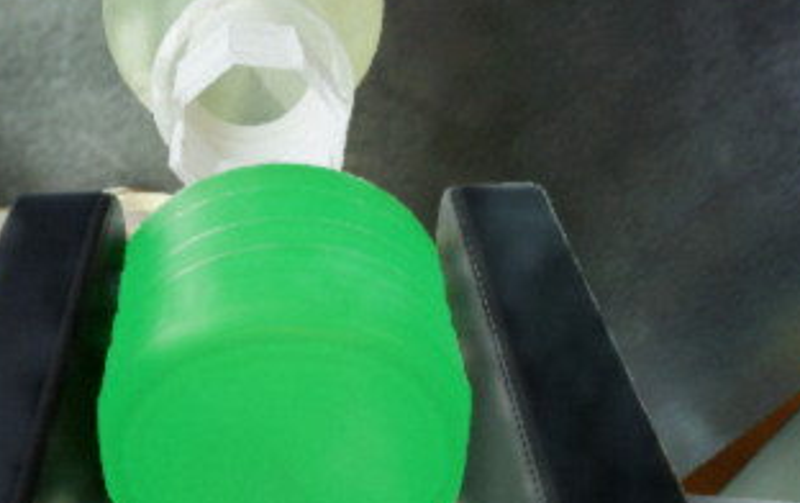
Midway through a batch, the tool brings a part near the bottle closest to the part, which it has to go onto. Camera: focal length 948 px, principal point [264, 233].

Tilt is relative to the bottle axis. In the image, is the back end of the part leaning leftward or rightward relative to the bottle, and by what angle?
Leftward, 3°

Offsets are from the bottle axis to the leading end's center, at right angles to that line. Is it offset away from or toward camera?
Away

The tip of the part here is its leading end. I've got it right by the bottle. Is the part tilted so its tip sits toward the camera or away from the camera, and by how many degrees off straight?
Tip toward the camera, 9°

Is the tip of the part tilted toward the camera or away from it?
toward

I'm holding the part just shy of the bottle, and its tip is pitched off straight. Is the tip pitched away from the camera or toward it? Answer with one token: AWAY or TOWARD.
TOWARD
